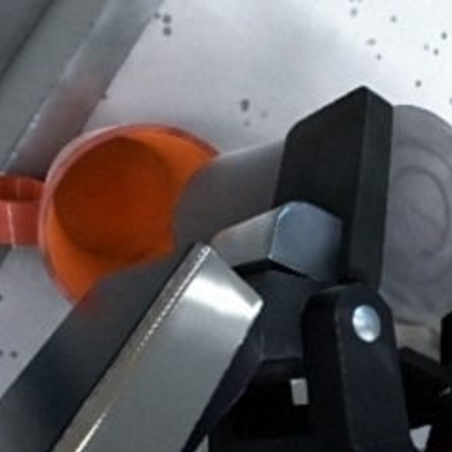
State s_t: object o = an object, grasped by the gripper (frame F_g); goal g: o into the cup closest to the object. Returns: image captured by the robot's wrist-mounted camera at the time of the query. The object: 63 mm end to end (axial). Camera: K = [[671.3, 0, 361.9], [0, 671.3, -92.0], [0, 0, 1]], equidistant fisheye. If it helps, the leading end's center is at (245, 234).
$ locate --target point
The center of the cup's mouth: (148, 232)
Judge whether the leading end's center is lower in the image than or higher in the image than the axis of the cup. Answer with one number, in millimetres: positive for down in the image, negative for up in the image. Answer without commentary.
-1
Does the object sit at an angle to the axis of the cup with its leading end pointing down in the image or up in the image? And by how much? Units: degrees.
16.4° down
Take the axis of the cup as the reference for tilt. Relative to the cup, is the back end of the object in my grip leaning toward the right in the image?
Yes
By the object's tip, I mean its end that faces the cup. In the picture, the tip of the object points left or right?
left
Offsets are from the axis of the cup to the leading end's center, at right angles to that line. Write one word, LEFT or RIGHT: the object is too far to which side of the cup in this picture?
RIGHT
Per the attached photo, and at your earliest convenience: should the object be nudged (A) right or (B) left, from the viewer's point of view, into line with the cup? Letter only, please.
B
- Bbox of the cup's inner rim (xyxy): [45, 132, 242, 324]
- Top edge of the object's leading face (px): (231, 152)
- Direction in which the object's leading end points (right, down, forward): [-0.67, 0.41, 0.62]
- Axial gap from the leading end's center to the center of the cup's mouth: 14 mm
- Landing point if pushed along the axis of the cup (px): (225, 220)
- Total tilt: 19.4°
